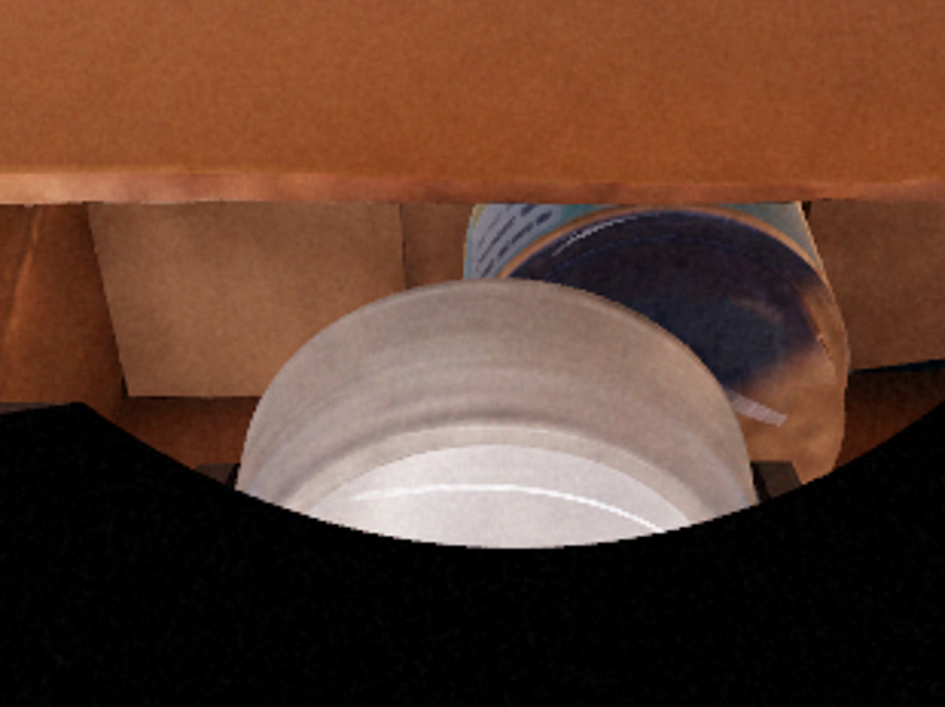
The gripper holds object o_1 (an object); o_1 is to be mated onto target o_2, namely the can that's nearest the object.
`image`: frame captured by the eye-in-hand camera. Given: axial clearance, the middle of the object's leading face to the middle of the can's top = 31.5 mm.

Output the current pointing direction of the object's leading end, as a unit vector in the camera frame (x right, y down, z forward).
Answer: [-0.04, -0.67, 0.74]
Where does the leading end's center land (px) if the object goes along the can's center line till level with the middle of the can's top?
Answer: (497, 369)
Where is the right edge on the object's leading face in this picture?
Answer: (748, 478)
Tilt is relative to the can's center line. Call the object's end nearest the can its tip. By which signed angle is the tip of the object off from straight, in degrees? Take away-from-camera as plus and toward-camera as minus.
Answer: +3°
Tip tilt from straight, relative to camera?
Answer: 3° away from the camera.
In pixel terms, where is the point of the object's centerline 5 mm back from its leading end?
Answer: (498, 523)
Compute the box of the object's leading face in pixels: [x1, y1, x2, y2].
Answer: [242, 277, 748, 669]
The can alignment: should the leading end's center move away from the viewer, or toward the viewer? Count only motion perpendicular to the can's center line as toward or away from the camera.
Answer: away
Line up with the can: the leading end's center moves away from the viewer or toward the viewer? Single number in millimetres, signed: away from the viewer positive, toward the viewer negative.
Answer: 18.7
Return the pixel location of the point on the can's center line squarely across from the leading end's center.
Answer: (685, 575)
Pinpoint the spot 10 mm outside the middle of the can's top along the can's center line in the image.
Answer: (670, 482)
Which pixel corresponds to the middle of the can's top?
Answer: (664, 444)
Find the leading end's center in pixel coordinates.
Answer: (498, 500)
